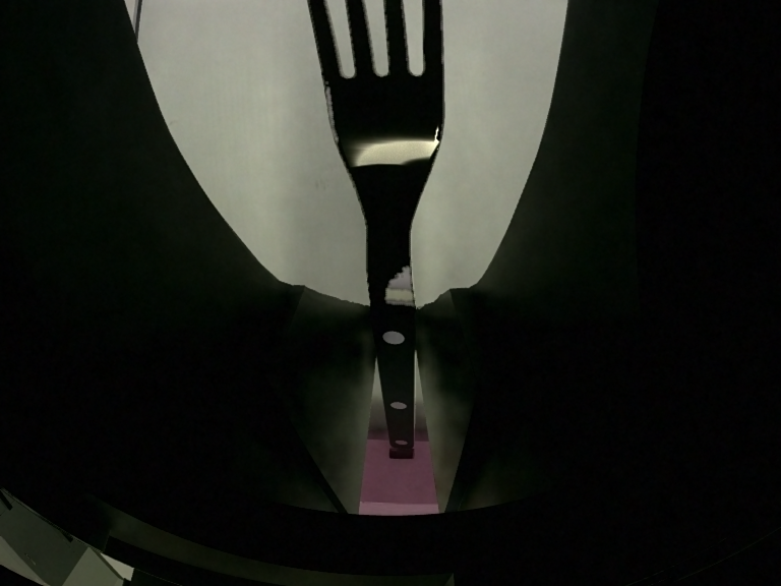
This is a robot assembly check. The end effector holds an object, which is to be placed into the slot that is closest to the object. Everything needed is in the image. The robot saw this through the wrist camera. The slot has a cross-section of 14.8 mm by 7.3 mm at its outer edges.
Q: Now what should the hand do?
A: Swing the object's rear end 3° right and 6° to the far side, pivoting on its leading end. Turn it 6° counterclockwise, as seen from its rear end. Then guide it straight in.
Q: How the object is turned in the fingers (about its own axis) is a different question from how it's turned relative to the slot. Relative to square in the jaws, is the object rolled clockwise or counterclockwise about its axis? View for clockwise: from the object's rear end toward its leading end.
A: clockwise
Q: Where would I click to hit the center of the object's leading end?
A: (402, 444)
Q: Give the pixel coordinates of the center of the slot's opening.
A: (401, 453)
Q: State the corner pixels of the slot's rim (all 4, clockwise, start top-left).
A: (389, 447), (414, 448), (414, 459), (388, 458)
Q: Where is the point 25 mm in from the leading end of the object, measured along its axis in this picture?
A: (401, 428)
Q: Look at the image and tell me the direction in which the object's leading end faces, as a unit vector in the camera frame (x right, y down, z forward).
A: [0.05, 0.69, 0.73]
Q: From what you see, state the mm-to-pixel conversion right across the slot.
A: 1.7
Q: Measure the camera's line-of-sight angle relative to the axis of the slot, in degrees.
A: 23°
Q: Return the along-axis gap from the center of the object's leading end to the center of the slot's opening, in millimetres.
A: 12 mm
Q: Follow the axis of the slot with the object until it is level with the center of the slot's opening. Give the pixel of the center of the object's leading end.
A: (401, 453)
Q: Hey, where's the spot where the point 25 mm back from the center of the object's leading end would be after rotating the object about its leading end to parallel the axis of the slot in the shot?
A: (405, 424)
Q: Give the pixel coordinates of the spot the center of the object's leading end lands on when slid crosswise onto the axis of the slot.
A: (402, 445)
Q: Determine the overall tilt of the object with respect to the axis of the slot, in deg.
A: 7°
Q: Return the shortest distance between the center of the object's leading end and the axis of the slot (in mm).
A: 0 mm
